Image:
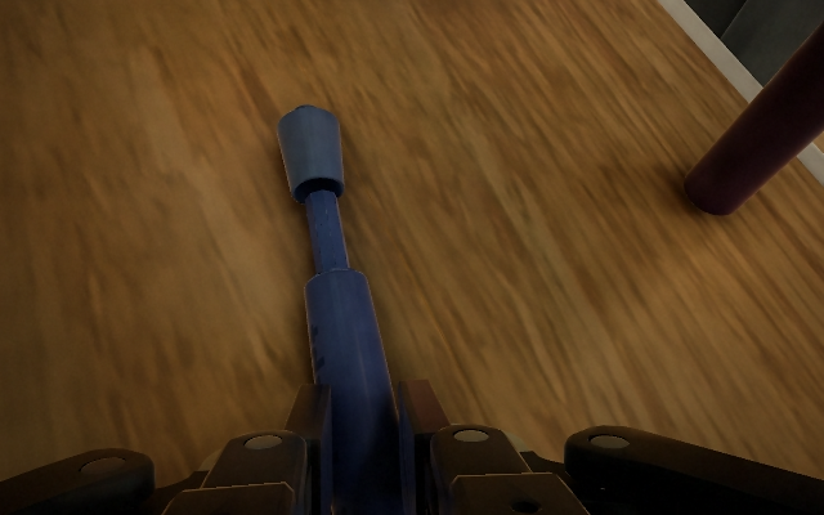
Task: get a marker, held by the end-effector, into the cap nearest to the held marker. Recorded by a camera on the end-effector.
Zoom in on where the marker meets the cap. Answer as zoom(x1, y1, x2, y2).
zoom(230, 160, 400, 330)
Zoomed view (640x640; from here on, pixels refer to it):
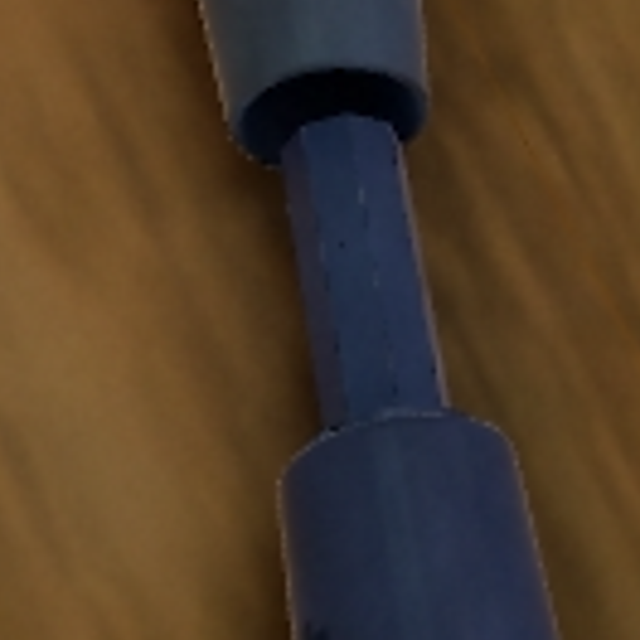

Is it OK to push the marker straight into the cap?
Yes. It's lined up and straight, so slide it straight in.

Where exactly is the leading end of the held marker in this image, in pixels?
(341, 148)

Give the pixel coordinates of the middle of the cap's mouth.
(330, 121)

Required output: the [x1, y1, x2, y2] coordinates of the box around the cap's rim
[240, 68, 419, 171]

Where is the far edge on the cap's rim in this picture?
(338, 169)

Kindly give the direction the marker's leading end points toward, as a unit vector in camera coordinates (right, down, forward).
[-0.21, -0.87, 0.44]

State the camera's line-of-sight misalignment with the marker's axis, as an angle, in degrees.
56°

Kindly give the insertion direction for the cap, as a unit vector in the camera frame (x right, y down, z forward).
[-0.20, -0.88, 0.43]

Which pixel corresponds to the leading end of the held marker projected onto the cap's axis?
(333, 138)

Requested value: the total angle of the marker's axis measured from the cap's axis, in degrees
1°
